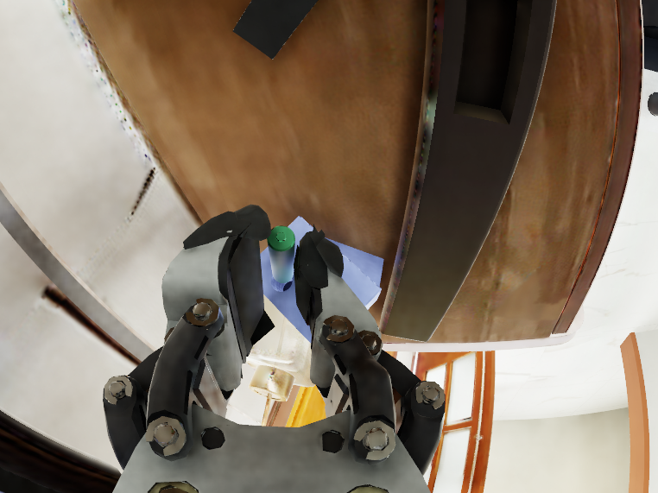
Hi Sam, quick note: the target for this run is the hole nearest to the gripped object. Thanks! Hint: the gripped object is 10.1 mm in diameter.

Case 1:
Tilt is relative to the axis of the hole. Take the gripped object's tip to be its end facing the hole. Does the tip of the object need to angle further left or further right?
Further right
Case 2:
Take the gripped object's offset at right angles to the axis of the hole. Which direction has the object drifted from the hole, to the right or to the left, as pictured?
It has drifted to the right.
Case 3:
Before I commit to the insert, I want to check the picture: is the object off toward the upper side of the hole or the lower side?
It's off toward the upper side in the picture.
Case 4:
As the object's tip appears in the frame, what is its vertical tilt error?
Tip tilted down
